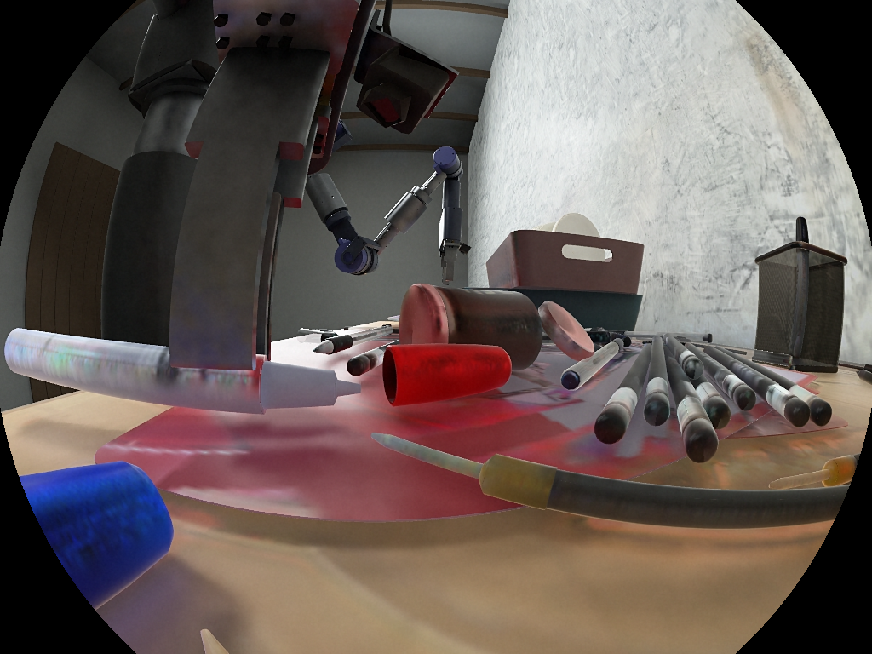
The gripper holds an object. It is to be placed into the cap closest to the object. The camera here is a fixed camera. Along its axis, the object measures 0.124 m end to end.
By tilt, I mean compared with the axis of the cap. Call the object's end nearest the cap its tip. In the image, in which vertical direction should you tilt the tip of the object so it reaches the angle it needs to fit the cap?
Up
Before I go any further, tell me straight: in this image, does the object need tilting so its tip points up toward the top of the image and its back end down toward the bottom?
Yes
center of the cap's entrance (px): [389, 376]
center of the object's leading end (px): [360, 388]
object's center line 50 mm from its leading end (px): [173, 376]
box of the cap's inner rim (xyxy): [382, 349, 396, 402]
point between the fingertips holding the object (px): [227, 361]
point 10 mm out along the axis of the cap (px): [351, 378]
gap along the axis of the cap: 7.8 mm
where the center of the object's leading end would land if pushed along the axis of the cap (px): [389, 386]
